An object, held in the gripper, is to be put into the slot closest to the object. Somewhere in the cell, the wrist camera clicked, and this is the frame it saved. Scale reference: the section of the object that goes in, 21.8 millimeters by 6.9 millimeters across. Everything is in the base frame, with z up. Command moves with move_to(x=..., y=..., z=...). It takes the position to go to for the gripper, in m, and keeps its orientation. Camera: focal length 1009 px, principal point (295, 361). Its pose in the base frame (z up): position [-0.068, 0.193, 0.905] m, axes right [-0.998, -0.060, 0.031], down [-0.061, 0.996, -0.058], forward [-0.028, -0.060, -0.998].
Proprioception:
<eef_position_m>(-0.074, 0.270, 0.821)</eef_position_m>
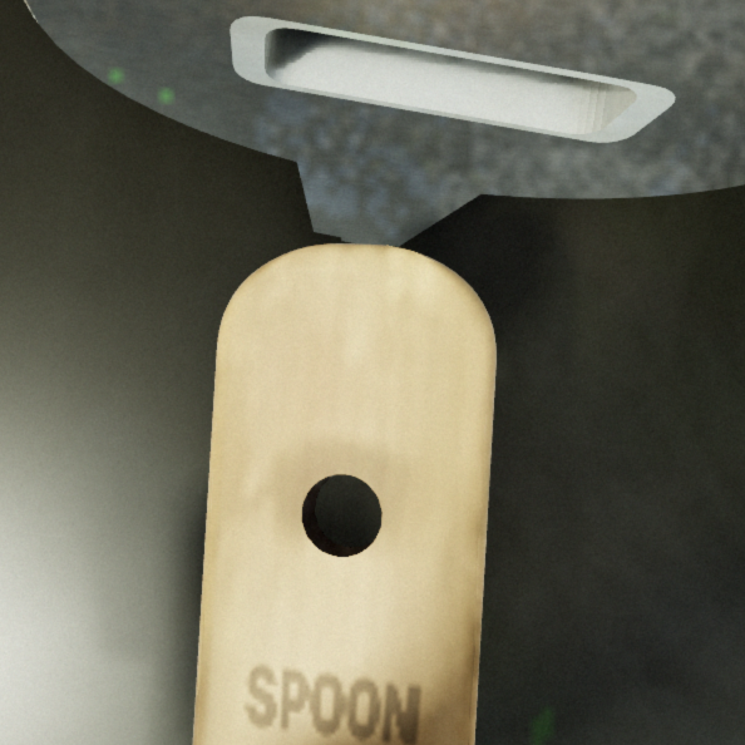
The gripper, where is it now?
(-0.074, 0.270, 0.821)
